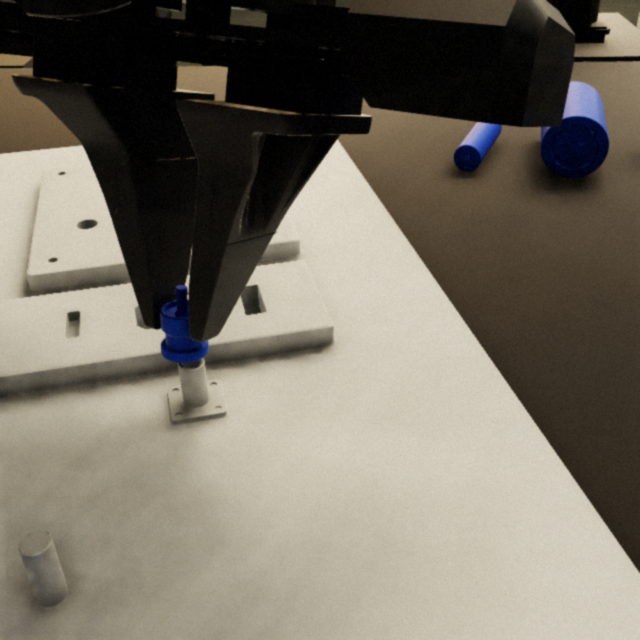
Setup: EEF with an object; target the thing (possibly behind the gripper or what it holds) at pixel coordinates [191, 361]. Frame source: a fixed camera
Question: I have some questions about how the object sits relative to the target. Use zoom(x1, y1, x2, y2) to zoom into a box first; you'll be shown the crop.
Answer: zoom(110, 260, 240, 390)
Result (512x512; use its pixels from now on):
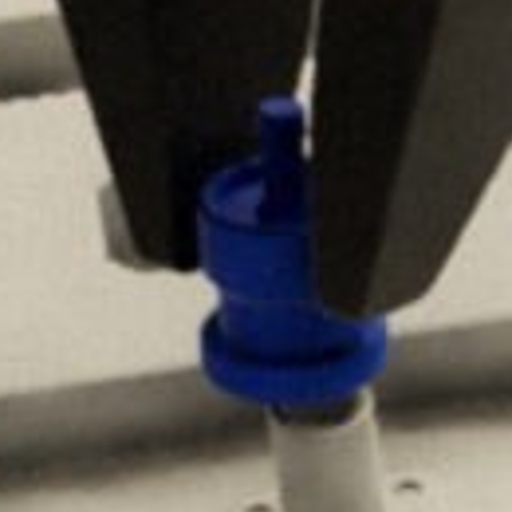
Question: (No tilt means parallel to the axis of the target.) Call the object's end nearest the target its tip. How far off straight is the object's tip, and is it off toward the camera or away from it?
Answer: 6°, toward the camera
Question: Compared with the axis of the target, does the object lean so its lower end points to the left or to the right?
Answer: Left
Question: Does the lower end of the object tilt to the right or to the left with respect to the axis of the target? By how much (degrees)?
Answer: 4° left
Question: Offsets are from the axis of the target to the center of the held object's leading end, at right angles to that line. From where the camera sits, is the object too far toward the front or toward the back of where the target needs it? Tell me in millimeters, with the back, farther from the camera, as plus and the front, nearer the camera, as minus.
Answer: +1.0 mm
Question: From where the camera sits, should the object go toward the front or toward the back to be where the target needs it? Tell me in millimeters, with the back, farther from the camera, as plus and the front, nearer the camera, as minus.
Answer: -1.0 mm
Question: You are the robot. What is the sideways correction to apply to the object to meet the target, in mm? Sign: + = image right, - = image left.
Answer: +1.4 mm
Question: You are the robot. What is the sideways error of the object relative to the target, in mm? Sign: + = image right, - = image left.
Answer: -1.4 mm
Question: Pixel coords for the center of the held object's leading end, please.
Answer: (295, 361)
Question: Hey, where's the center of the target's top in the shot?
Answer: (319, 400)
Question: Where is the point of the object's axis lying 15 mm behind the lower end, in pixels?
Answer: (285, 190)
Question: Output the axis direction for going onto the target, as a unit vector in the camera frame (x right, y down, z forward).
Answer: [0.02, 0.83, 0.56]
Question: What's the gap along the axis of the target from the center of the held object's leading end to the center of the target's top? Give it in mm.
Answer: 3.4 mm
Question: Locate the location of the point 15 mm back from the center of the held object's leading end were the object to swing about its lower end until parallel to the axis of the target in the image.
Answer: (272, 201)
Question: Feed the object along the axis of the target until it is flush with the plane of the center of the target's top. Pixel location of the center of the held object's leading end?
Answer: (300, 396)
